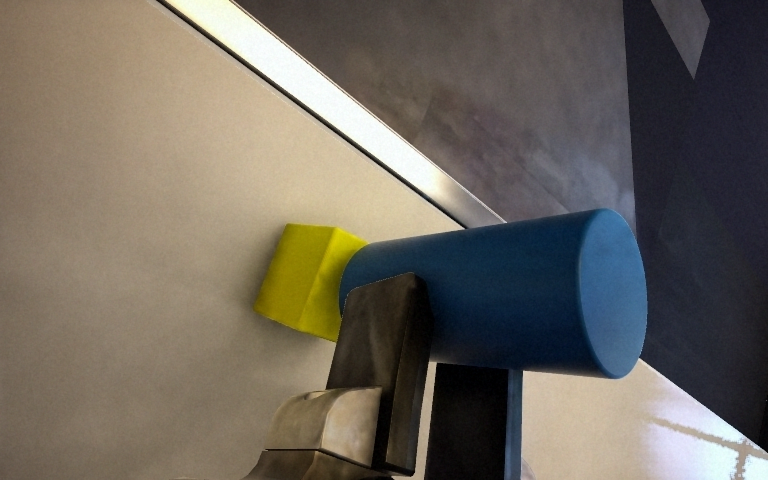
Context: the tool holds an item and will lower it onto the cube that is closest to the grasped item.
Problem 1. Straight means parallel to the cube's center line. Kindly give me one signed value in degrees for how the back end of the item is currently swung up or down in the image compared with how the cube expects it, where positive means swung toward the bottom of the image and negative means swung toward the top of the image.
-10°
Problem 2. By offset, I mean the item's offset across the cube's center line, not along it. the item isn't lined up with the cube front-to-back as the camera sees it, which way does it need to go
forward, toward the camera
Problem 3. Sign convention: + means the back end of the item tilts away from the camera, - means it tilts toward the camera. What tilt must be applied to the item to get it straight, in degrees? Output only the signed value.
-3
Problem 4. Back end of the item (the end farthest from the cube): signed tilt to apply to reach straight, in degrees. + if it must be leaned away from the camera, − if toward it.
-3°
